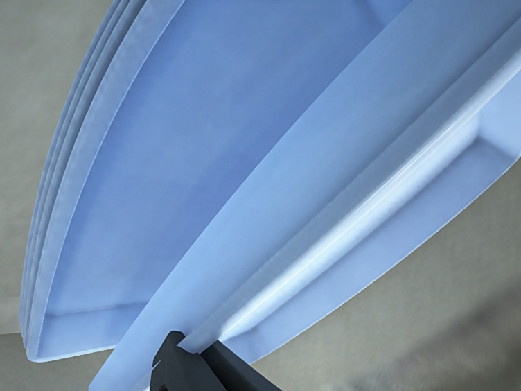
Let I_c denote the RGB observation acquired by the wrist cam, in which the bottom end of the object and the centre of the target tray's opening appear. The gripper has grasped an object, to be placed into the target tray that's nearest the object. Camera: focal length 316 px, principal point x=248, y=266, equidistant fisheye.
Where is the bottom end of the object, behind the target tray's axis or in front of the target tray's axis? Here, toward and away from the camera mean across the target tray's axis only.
behind
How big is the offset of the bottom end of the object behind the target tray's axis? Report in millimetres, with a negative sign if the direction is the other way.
6.8
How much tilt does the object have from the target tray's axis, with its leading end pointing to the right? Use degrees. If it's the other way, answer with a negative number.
-3
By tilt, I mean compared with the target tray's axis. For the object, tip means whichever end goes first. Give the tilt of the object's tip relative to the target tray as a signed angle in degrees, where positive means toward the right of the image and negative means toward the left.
-3°
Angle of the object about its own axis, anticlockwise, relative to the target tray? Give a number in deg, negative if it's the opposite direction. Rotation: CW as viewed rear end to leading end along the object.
0
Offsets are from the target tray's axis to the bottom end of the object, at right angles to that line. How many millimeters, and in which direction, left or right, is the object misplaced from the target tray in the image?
18.4 mm, right
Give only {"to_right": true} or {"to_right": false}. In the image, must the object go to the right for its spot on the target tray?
{"to_right": false}
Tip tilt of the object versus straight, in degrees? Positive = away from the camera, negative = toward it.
-2°
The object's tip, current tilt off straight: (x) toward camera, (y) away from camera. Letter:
x
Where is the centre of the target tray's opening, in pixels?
x=242, y=237
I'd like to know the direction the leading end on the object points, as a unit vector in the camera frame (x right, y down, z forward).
[-0.50, -0.81, 0.30]
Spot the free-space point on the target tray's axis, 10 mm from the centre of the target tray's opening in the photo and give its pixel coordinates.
x=251, y=252
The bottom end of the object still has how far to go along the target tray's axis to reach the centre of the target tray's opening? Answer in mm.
21.6 mm
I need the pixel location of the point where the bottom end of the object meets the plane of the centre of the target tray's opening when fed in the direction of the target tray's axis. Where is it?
x=274, y=224
